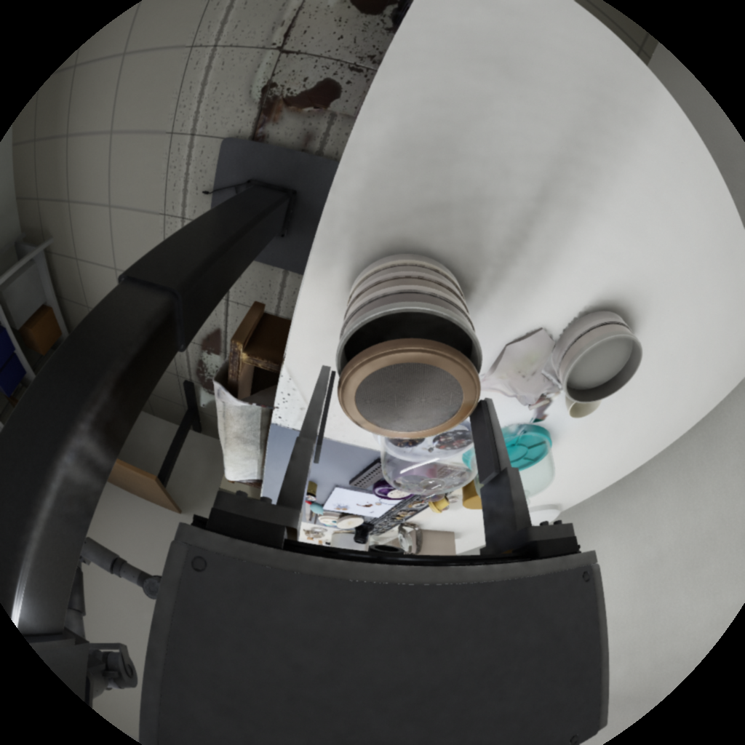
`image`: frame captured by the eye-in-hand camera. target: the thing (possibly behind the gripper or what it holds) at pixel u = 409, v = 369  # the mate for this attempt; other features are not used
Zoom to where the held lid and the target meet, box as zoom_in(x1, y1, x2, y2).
zoom_in(270, 210, 580, 520)
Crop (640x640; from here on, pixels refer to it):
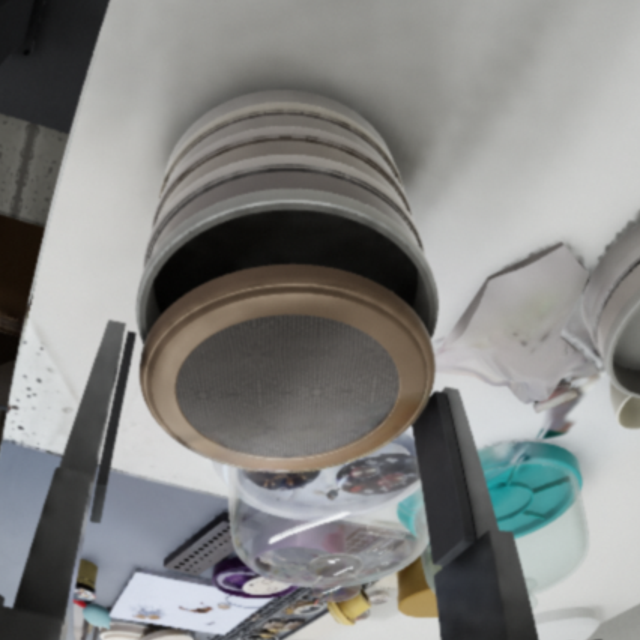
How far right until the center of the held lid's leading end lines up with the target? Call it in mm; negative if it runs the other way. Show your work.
Leading end at (287, 379), target at (288, 329)
Gap along the axis ≈ 0.9 mm
Pushed straight on, it lands at (287, 376)
Its miss has a component of 2.5 px left
Scale that way ≈ 4.28 px/mm
Offset = 2.5 / 4.28 = 0.6 mm
Answer: 0.6
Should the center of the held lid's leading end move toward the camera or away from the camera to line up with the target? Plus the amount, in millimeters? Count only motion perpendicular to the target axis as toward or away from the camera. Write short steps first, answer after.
Leading end at (287, 379), target at (288, 329)
Gap along the axis ≈ 0.9 mm
Pushed straight on, it lands at (287, 376)
Its miss has a component of 46.8 px away from the camera
Scale that way ≈ 2.91 px/mm
Offset = 46.8 / 2.91 = 16.1 mm
Answer: 16.1 mm toward
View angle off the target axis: 45°
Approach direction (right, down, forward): [0.06, -0.71, 0.70]
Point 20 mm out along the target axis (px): (290, 399)
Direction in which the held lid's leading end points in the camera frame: [0.05, -0.71, 0.70]
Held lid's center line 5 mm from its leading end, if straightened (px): (287, 395)
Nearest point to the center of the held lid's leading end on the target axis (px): (288, 332)
